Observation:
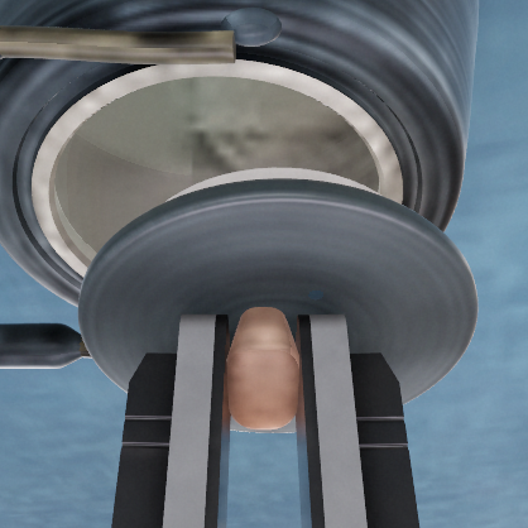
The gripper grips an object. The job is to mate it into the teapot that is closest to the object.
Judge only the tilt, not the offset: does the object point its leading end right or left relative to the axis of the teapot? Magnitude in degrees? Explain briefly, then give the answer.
Leading end at (274, 274)
20 mm back along its center line: (276, 376)
If it were straight, that would be at (277, 377)
The difference has a component of 1.8 px left
At about 6.65 px/mm, that's 1.8 / 6.65 = 0.3 mm
Its rear end leans asin(0.3 / 20) = 1° that way, so its leading end points right
=> Right, 1°

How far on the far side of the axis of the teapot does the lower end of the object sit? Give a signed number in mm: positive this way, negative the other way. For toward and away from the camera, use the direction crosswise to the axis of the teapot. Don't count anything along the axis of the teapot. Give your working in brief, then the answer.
Leading end at (274, 274), teapot at (217, 211)
Gap along the axis ≈ 6.7 mm
Pushed straight in, it lands at (273, 243)
Its miss has a component of 32.4 px farther from the camera
Scale that way ≈ 4.06 px/mm
Offset = 32.4 / 4.06 = 8.0 mm
=> 8.0

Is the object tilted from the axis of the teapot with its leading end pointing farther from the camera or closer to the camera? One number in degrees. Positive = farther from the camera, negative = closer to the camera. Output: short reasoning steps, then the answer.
Leading end at (274, 274)
20 mm back along its center line: (276, 376)
If it were straight, that would be at (277, 377)
The difference has a component of 1.5 px closer to the camera
At about 3.55 px/mm, that's 1.5 / 3.55 = 0.4 mm
Its rear end leans asin(0.4 / 20) = 1° that way, so its leading end points farther from the camera
=> 1
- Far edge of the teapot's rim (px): (221, 310)
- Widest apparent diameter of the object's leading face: 296 px
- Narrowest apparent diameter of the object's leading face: 191 px
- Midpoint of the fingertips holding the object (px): (262, 387)
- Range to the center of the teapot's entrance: 14.1 cm
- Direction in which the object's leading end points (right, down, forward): [0.03, -0.79, 0.61]
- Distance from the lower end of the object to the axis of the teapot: 12.2 mm
